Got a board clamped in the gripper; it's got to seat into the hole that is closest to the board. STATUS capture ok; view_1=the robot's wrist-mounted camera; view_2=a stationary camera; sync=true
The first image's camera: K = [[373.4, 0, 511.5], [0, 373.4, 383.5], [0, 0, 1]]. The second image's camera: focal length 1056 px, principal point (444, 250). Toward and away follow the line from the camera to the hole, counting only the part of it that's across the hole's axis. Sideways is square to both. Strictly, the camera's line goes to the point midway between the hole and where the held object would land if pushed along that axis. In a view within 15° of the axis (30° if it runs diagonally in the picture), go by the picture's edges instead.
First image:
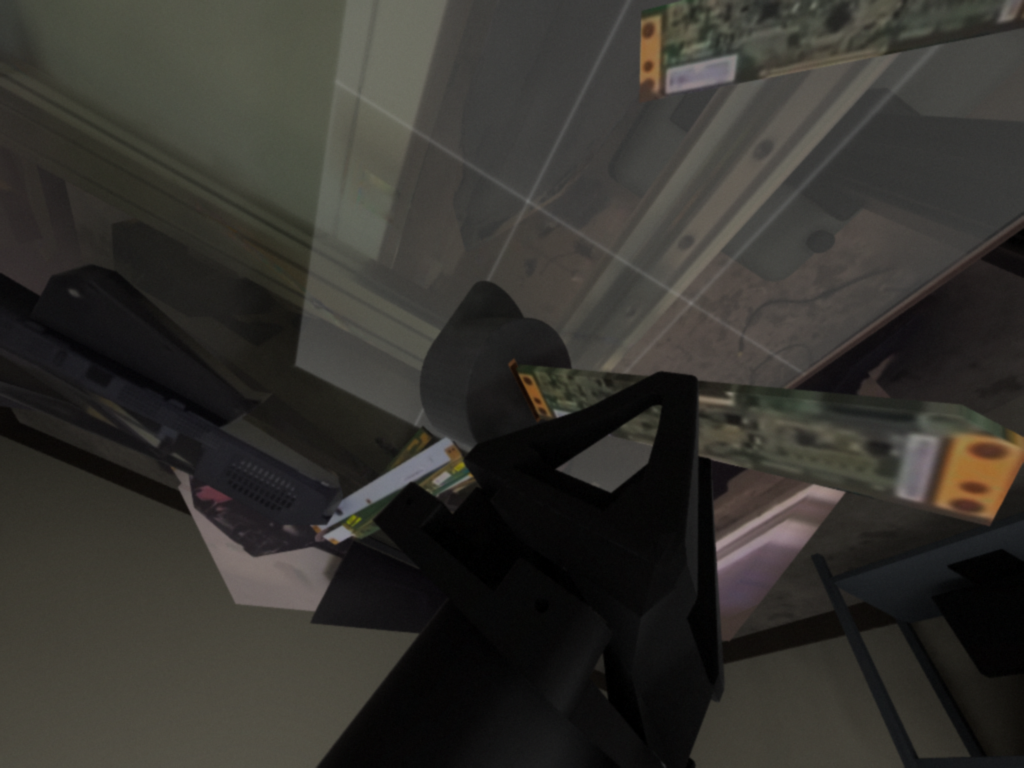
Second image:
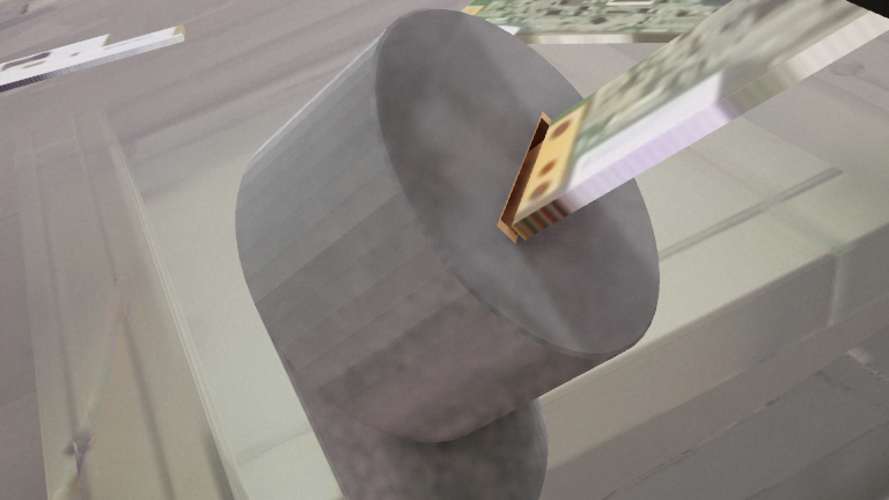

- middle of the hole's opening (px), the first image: (526, 392)
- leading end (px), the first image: (530, 392)
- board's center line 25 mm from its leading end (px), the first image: (567, 399)
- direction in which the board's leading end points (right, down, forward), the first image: [-0.70, -0.11, 0.71]
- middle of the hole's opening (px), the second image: (530, 172)
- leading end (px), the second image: (537, 177)
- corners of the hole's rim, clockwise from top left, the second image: (541, 117), (555, 131), (517, 235), (500, 219)
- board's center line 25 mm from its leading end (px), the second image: (639, 114)
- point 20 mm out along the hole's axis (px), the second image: (605, 118)
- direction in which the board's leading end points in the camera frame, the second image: [-0.69, 0.42, 0.59]
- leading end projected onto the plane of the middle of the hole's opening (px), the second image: (533, 180)
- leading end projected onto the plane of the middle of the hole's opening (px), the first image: (528, 392)
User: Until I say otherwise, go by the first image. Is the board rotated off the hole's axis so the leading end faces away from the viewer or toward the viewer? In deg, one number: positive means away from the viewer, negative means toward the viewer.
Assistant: -2
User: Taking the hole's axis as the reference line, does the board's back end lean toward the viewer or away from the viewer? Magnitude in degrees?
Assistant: 2° away
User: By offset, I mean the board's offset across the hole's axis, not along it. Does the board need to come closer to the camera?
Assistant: Yes.
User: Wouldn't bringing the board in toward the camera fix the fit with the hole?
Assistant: Yes
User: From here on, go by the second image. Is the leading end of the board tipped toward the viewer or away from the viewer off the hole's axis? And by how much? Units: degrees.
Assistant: 0°
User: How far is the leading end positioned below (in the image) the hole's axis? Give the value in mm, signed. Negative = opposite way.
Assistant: 1.6
